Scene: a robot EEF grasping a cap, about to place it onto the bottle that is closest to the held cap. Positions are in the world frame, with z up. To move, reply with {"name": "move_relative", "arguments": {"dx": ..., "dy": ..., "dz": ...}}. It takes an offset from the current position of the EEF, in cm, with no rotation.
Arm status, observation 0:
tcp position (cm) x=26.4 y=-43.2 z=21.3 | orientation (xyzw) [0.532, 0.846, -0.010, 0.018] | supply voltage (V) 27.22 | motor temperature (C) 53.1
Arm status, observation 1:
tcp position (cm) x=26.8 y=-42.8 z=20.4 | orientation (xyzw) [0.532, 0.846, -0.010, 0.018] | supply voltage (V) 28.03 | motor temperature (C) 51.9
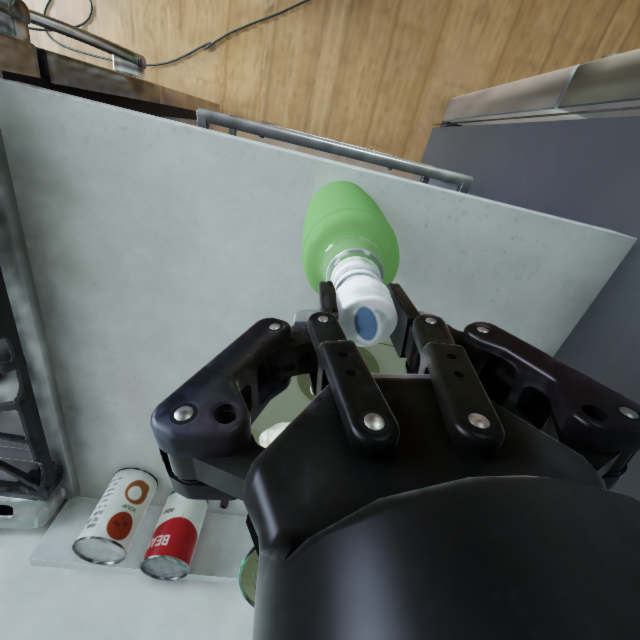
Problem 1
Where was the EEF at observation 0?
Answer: x=26.4 y=-43.2 z=21.3
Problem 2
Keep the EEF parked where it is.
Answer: {"name": "move_relative", "arguments": {"dx": 0.0, "dy": 0.0, "dz": 0.0}}
